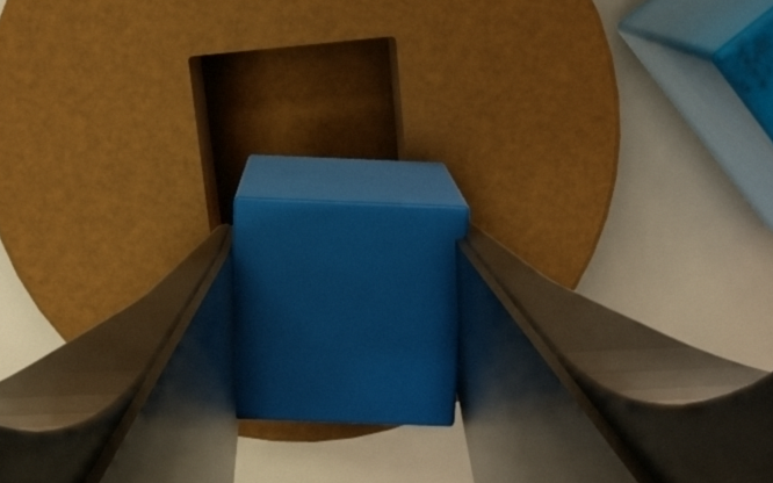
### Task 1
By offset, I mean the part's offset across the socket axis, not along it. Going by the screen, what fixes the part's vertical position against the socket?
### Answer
Bring it higher

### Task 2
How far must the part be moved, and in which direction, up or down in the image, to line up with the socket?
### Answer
16.1 mm up

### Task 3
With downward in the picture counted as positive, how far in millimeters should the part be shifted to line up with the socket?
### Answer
-16.1 mm

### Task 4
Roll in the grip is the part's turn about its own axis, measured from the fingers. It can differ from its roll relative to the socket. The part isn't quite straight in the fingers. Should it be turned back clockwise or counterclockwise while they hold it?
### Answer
It should be turned back counterclockwise, 5 degrees.

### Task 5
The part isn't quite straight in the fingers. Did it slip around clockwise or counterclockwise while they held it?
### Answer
It slipped around clockwise, 5 degrees.

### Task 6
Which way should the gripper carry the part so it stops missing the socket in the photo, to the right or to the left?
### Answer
It should carry it to the left.

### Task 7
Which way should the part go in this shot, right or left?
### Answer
It should go left.

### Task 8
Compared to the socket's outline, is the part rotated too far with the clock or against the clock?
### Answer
with
